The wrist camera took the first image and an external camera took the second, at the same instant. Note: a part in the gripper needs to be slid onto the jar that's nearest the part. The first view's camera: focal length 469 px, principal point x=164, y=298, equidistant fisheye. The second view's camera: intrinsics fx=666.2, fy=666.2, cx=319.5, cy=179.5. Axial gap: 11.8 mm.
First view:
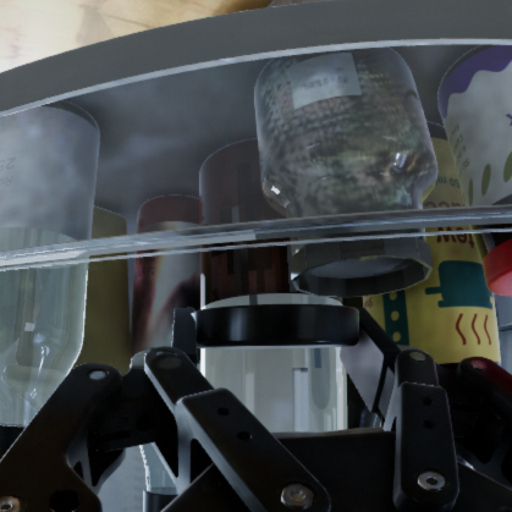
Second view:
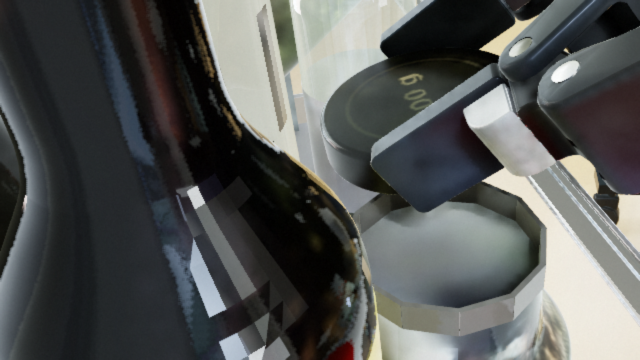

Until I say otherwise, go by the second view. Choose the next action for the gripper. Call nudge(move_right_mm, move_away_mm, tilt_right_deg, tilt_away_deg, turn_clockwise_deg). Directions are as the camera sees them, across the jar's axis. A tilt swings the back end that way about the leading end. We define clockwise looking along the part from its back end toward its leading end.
nudge(4.0, -32.3, 7, 1, 0)
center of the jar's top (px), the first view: x=362, y=280
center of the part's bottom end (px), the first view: x=274, y=312
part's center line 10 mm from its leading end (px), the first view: x=274, y=341
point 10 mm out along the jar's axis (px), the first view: x=364, y=307
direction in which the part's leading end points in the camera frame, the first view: [0.01, -0.99, 0.12]
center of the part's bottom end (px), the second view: x=425, y=131
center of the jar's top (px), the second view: x=443, y=235
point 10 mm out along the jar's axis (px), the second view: x=443, y=205
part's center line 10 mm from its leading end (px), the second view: x=420, y=101
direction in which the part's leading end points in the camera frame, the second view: [0.25, 0.78, 0.57]
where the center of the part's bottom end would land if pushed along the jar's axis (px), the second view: x=427, y=164
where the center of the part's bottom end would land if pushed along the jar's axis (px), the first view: x=273, y=280
